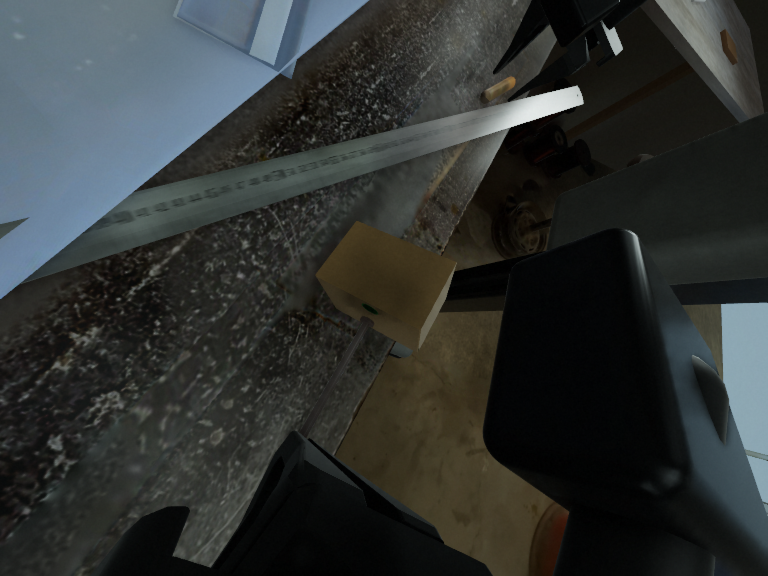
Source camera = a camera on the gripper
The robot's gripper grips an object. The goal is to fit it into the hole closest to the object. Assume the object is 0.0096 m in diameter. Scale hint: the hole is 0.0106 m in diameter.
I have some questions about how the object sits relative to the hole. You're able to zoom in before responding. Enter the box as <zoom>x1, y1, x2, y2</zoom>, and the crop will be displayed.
<zoom>310, 290, 410, 390</zoom>
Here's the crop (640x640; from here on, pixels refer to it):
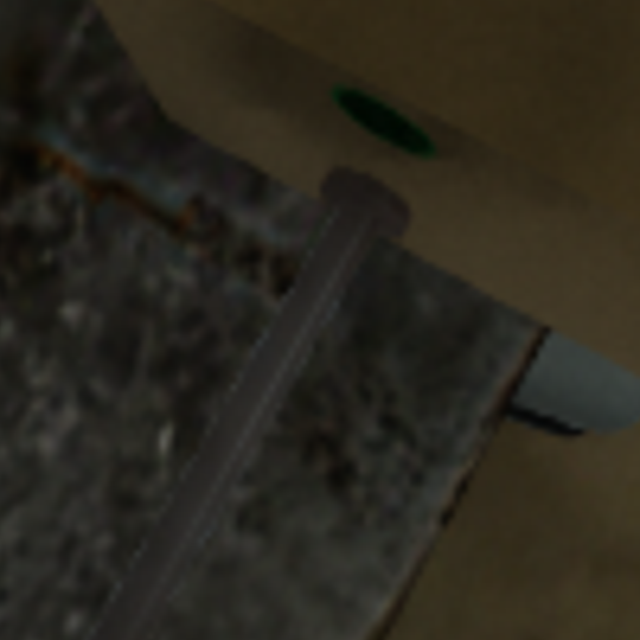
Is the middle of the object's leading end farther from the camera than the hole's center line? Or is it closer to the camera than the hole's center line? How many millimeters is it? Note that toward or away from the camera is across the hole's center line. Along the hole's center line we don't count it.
Hard to tell from this view: probably between 1 mm closer and 9 mm farther. I'd look again from closer, or from another side.
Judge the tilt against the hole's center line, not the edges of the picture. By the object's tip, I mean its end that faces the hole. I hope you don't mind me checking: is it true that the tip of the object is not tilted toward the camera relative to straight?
Yes
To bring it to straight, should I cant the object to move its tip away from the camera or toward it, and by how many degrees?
Tip toward the camera, 9°
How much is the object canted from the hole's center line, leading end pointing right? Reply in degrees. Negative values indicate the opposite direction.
-2
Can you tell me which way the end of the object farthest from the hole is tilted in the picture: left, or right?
Right
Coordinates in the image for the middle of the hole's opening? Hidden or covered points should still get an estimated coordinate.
(383, 122)
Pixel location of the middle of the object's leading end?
(374, 188)
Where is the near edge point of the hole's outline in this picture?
(390, 109)
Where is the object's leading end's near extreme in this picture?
(384, 172)
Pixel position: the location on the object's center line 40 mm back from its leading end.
(160, 564)
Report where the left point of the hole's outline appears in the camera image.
(337, 93)
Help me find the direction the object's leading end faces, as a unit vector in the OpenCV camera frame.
[0.43, -0.76, 0.49]
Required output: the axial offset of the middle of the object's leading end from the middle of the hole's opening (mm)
5 mm
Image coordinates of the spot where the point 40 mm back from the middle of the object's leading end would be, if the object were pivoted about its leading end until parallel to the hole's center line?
(141, 558)
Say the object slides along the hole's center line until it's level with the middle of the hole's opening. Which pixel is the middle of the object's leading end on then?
(402, 144)
